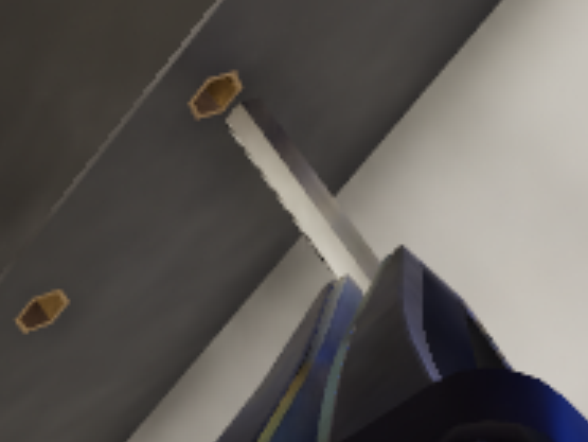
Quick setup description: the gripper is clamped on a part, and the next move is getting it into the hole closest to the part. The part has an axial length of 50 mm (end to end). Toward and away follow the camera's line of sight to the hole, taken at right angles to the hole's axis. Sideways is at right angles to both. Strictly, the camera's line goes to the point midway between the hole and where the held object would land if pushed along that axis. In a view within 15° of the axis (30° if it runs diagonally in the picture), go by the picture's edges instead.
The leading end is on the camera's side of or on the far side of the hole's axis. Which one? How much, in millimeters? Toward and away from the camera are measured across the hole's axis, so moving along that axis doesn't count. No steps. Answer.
3 mm to the far side
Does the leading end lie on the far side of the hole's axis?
Yes
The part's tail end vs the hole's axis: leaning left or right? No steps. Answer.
Left
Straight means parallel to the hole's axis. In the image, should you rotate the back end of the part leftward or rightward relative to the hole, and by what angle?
Rightward, 3.2°
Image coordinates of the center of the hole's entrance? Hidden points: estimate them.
[215, 95]
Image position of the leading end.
[244, 113]
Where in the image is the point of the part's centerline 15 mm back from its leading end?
[312, 207]
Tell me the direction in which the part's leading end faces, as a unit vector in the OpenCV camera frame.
[-0.51, -0.67, 0.54]
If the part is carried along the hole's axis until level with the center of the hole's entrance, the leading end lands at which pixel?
[232, 98]
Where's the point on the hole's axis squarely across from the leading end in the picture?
[228, 110]
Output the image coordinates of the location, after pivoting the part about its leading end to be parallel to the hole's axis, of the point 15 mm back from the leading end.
[317, 202]
